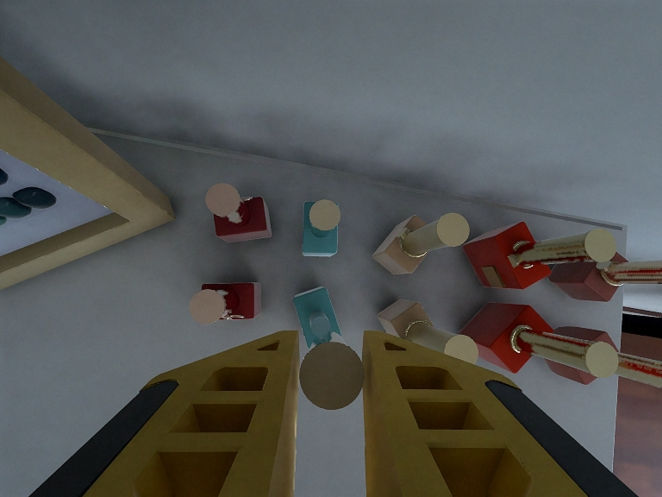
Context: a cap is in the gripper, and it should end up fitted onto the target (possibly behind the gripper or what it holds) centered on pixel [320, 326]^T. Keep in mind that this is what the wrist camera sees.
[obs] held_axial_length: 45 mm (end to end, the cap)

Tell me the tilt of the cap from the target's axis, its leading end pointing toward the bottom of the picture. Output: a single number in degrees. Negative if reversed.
4
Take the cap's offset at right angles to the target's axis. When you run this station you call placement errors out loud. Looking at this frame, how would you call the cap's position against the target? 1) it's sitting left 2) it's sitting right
2
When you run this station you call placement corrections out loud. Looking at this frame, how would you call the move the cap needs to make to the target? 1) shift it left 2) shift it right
1
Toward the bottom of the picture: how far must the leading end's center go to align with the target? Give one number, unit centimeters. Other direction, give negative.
-0.33
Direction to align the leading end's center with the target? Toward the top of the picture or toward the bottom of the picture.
up
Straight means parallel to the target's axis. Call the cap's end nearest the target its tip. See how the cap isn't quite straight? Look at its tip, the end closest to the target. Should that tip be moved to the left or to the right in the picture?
Left
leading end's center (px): (328, 349)
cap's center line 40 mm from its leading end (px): (331, 371)
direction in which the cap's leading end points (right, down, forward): [-0.02, 0.16, 0.99]
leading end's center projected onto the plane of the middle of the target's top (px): (322, 333)
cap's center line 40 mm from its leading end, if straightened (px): (341, 382)
